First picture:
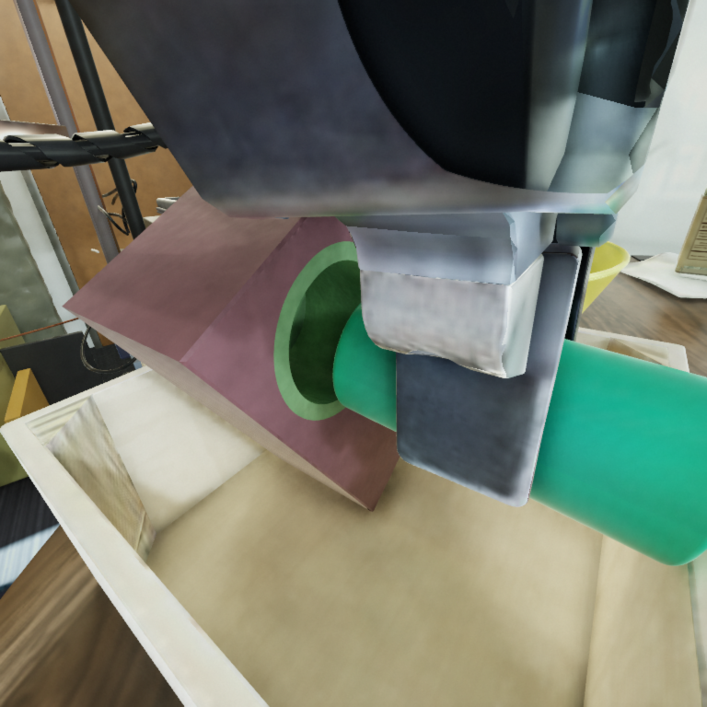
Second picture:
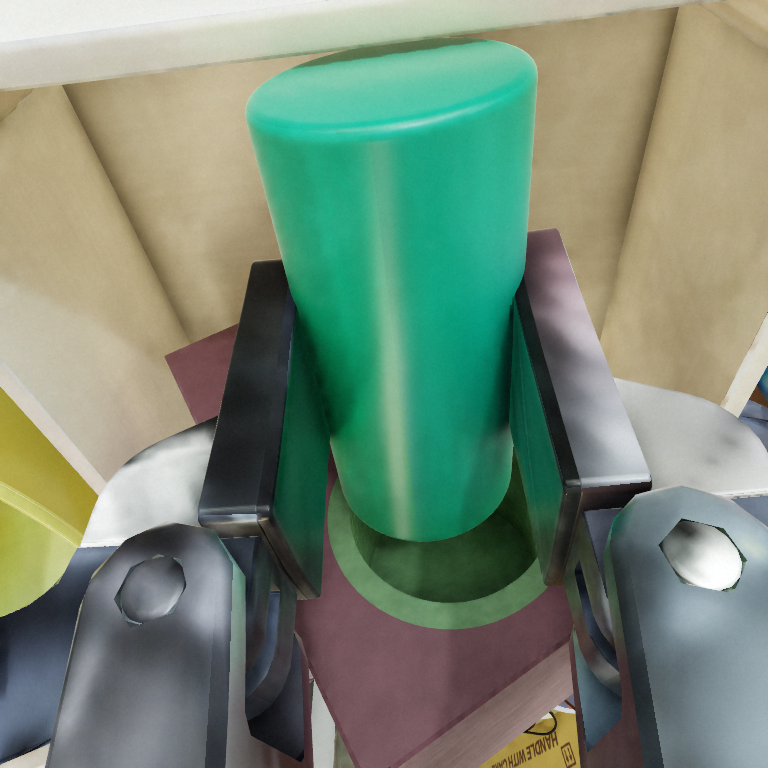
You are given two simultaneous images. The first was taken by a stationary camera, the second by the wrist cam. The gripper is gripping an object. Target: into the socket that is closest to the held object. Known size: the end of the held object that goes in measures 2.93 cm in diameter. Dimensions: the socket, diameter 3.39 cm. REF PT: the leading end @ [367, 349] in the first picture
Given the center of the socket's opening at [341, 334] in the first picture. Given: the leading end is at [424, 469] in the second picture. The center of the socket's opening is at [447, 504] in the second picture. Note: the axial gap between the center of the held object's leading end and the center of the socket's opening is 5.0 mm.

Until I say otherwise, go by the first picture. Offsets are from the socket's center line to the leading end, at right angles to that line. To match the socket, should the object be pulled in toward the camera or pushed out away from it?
Pulled in
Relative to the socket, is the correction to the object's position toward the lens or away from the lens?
Toward the lens
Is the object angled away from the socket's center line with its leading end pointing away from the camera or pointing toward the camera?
toward
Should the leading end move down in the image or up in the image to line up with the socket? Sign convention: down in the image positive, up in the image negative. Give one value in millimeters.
-1.7
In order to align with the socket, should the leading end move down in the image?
no
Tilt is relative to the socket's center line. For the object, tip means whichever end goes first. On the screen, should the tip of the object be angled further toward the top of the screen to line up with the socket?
No
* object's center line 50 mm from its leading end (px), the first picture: [616, 438]
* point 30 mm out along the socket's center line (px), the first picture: [467, 369]
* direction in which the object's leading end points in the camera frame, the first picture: [-0.82, -0.30, 0.49]
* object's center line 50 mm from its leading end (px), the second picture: [388, 184]
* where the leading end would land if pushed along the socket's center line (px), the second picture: [426, 485]
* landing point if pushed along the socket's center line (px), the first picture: [350, 344]
